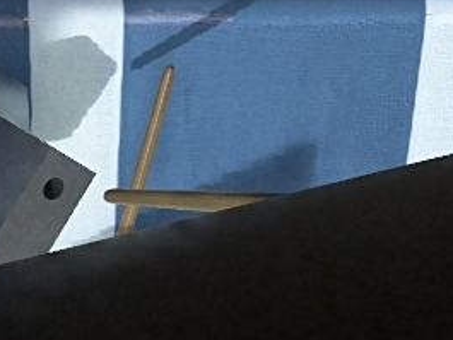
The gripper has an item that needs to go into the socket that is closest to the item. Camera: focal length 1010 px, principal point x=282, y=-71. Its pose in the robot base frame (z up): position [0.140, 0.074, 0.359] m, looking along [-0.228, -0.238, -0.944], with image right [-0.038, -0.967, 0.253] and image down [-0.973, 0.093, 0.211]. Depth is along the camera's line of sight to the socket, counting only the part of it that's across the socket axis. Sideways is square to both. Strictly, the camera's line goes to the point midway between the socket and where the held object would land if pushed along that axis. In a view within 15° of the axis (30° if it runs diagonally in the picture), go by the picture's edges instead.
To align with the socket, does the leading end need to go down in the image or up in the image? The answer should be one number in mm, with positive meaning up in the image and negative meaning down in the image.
-5.6
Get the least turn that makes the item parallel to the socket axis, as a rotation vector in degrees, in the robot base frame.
[-6, -14, -7]
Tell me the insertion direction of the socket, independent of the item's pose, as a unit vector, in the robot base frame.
[-0.01, 0.45, -0.89]
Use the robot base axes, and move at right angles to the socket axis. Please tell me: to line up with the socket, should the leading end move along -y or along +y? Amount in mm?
+y, 8.3 mm
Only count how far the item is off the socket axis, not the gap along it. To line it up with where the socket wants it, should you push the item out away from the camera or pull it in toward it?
Pull in
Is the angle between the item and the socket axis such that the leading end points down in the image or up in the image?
Down
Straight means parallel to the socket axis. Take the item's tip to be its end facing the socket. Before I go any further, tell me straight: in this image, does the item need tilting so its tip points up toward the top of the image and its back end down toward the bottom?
Yes
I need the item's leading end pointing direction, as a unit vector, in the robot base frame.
[-0.28, 0.53, -0.80]
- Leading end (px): x=106, y=195
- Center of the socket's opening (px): x=53, y=188
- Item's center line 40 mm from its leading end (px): x=208, y=201
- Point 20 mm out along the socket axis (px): x=94, y=216
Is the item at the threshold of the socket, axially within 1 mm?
No
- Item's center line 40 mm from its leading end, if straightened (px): x=201, y=254
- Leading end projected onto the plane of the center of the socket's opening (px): x=86, y=182
